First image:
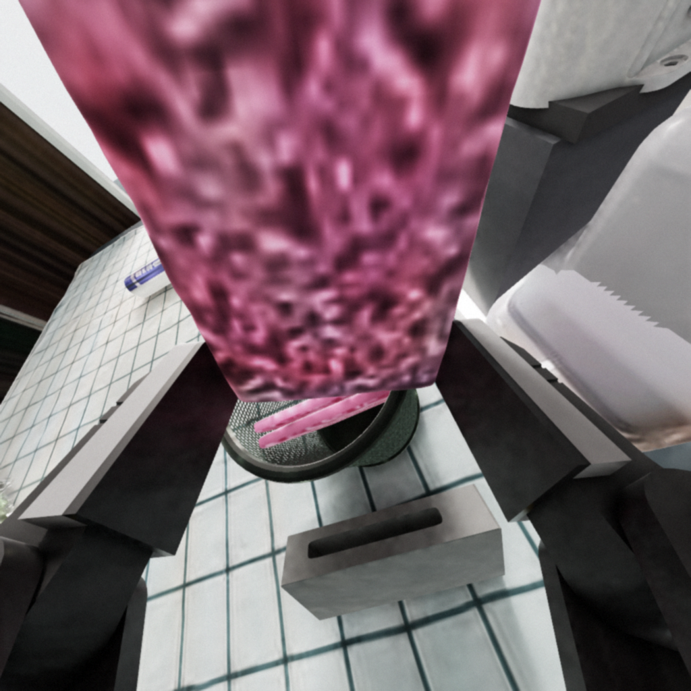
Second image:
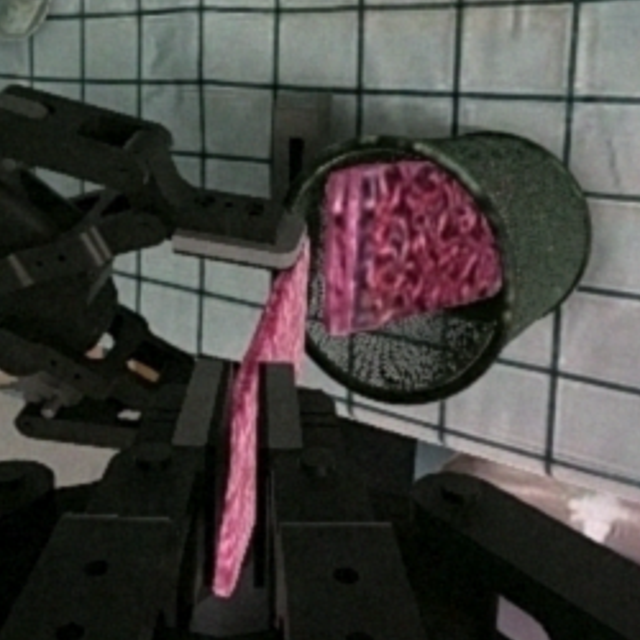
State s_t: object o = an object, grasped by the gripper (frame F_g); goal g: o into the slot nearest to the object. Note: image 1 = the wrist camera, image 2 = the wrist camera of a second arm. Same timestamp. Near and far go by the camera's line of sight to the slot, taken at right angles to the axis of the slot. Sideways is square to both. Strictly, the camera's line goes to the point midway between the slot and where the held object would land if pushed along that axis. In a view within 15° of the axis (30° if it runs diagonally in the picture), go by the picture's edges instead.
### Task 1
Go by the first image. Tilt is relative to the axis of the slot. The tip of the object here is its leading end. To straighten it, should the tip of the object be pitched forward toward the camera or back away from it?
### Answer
The tip should be pitched forward toward the camera.
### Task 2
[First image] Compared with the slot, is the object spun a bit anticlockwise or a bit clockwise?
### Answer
clockwise
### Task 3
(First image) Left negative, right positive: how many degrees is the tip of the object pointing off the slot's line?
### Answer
-10°
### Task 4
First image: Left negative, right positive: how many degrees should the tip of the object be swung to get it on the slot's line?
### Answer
10°
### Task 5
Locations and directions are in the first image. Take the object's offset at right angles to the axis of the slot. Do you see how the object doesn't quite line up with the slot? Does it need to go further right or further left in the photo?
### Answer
It needs to go further left.
